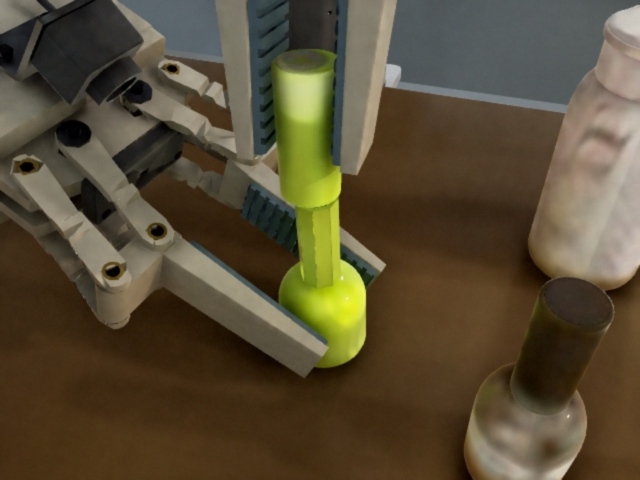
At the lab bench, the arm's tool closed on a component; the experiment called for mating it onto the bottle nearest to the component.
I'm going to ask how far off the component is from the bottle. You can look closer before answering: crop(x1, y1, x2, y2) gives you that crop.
crop(170, 30, 410, 270)
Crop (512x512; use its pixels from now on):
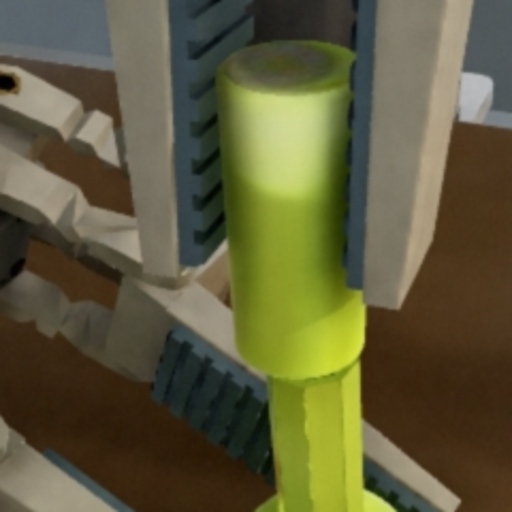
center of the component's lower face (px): x=299, y=343
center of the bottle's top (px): x=311, y=355
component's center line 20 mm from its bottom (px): x=296, y=203
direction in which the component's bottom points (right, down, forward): [0.01, 0.77, 0.64]
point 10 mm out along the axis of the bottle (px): x=308, y=295
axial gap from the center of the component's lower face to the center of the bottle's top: 5.2 mm
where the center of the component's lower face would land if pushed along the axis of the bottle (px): x=301, y=374
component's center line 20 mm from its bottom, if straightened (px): x=291, y=209
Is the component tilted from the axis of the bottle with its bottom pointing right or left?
left
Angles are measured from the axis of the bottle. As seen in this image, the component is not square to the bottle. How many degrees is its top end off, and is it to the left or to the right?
2 degrees, to the right
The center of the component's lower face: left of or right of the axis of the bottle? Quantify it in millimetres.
1.4 mm left
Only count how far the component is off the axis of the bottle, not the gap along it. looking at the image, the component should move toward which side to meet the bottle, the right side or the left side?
the right side
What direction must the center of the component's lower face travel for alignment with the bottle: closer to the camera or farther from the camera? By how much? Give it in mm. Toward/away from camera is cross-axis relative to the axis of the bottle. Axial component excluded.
3.8 mm farther
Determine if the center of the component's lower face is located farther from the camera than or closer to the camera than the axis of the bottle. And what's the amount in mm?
3.8 mm closer
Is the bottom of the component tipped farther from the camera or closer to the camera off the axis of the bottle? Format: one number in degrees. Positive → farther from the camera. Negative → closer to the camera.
-4
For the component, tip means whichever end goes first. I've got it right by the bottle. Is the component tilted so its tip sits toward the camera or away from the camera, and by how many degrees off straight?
Tip toward the camera, 4°
